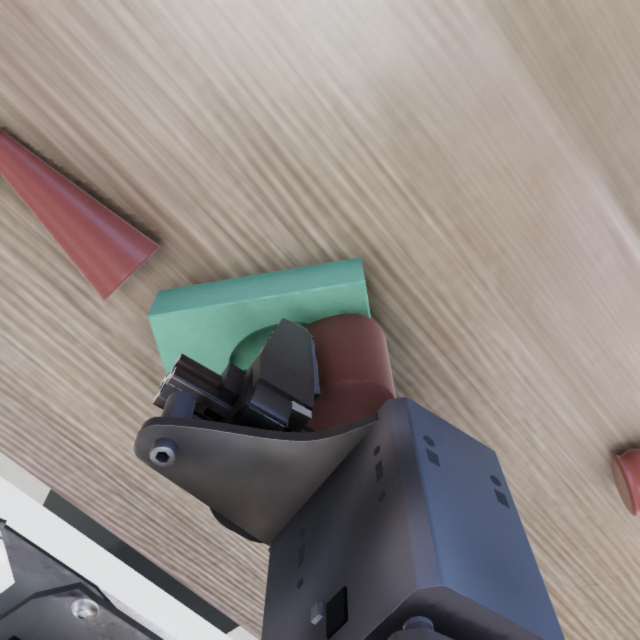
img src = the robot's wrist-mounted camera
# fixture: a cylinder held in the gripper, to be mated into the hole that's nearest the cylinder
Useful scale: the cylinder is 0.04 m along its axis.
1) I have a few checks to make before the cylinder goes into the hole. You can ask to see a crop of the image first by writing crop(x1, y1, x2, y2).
crop(170, 120, 560, 510)
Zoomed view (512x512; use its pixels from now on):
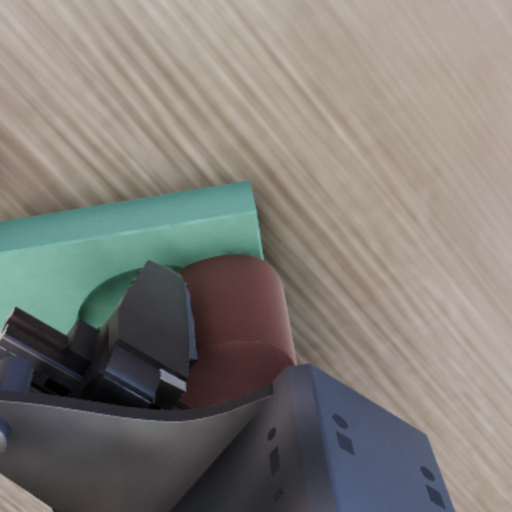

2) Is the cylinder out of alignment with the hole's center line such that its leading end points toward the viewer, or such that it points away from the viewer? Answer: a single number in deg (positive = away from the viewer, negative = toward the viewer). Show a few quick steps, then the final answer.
If it were straight, the cylinder would be seen about 31° from end-on
It's seen about 31° from end-on
Its rear end leans 31 - 31 = 0°
Final answer: 0

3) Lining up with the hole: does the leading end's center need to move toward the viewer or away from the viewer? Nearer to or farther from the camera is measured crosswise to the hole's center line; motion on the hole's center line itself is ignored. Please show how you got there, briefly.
Leading end at (217, 321), hole at (145, 335)
Gap along the axis ≈ 1.8 mm
Pushed straight in, it lands at (217, 317)
Its miss has a component of 15.7 px toward the viewer
Scale that way ≈ 3.35 px/mm
Offset = 15.7 / 3.35 = 4.7 mm
Final answer: Away

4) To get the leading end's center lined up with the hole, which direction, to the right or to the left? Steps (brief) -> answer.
Leading end at (217, 321), hole at (145, 335)
Gap along the axis ≈ 1.8 mm
Pushed straight in, it lands at (217, 317)
Its miss has a component of 71.5 px to the right
Scale that way ≈ 3.93 px/mm
Offset = 71.5 / 3.93 = 18.2 mm
Final answer: Left
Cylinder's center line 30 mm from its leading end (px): (223, 390)
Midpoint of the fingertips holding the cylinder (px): (220, 352)
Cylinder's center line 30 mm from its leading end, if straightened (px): (223, 391)
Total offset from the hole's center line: 18.8 mm
